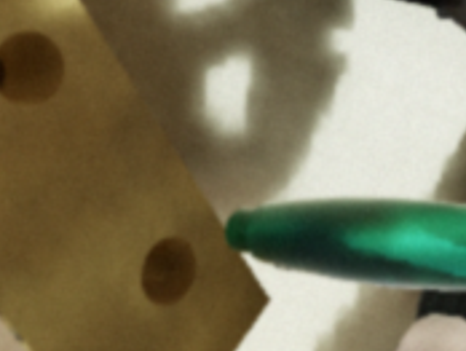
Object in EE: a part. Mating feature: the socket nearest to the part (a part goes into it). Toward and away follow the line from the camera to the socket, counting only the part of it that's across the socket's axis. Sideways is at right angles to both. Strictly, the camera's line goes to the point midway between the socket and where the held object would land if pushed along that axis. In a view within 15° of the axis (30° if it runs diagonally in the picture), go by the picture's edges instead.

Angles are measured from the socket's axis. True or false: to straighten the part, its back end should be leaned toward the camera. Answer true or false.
false
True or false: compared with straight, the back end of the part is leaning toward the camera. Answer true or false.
true
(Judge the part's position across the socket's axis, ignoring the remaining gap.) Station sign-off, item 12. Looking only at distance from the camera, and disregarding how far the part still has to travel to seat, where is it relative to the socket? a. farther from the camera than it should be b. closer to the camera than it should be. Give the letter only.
b
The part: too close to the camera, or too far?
Too close
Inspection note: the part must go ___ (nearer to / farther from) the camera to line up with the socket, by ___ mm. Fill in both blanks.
Farther from, 3 mm
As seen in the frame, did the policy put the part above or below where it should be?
Above
